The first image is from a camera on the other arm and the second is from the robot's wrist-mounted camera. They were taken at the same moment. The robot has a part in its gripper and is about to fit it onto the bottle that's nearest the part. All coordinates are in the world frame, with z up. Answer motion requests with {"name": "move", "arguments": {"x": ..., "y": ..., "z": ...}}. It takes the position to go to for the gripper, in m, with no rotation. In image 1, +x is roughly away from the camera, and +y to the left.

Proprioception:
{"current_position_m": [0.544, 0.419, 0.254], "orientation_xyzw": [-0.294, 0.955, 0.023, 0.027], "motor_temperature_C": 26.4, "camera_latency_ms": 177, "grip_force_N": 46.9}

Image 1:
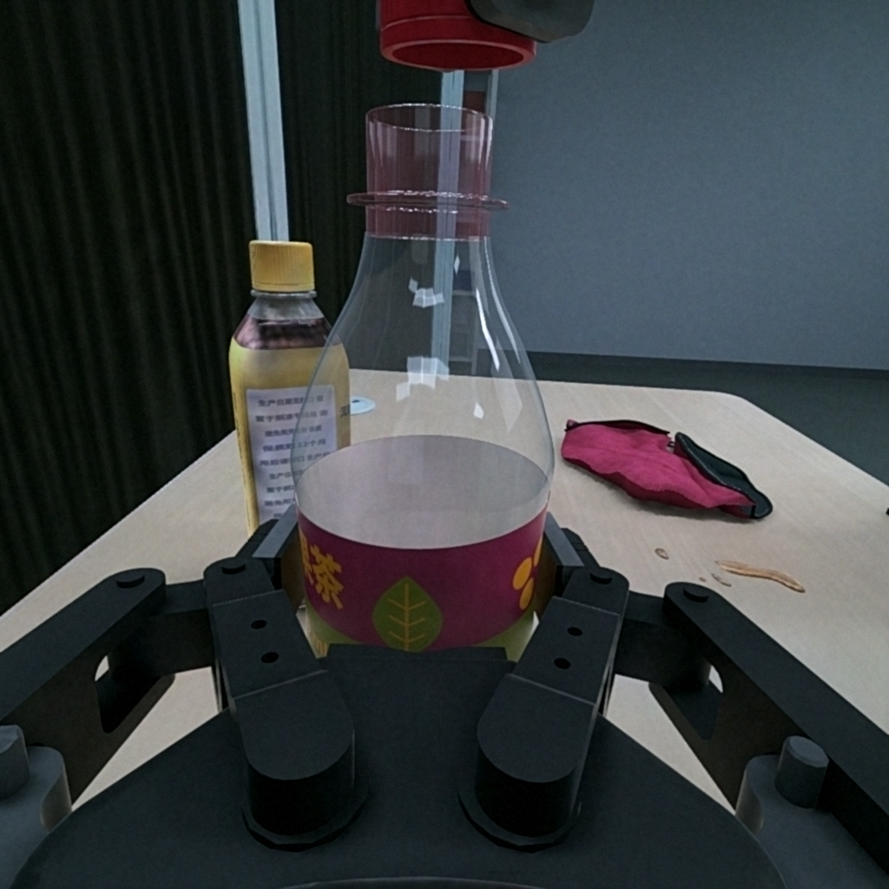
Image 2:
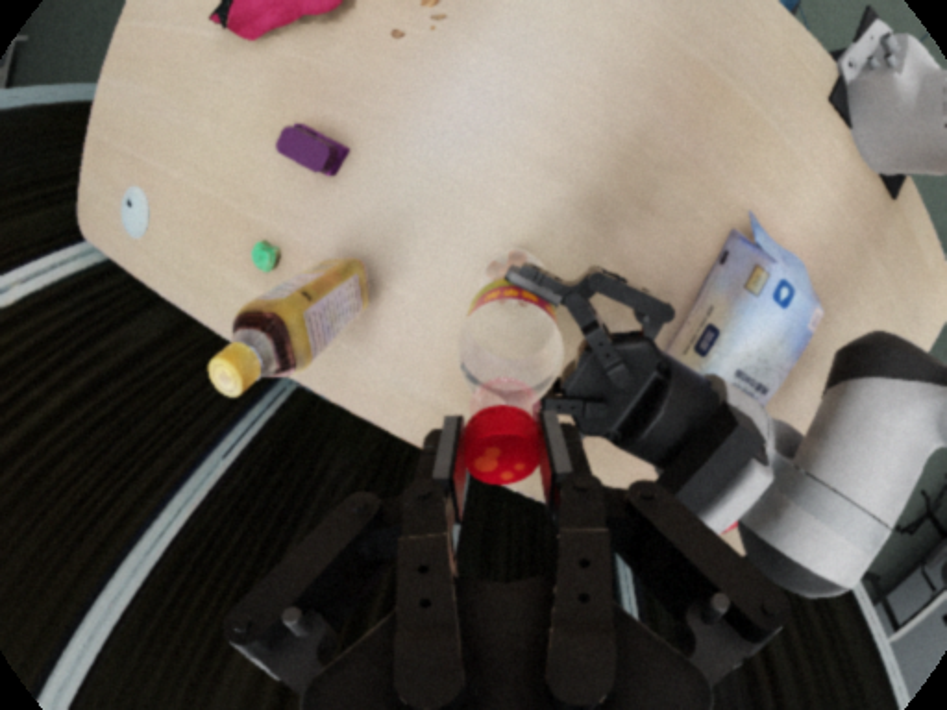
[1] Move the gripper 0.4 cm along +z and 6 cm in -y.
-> {"name": "move", "arguments": {"x": 0.544, "y": 0.359, "z": 0.258}}
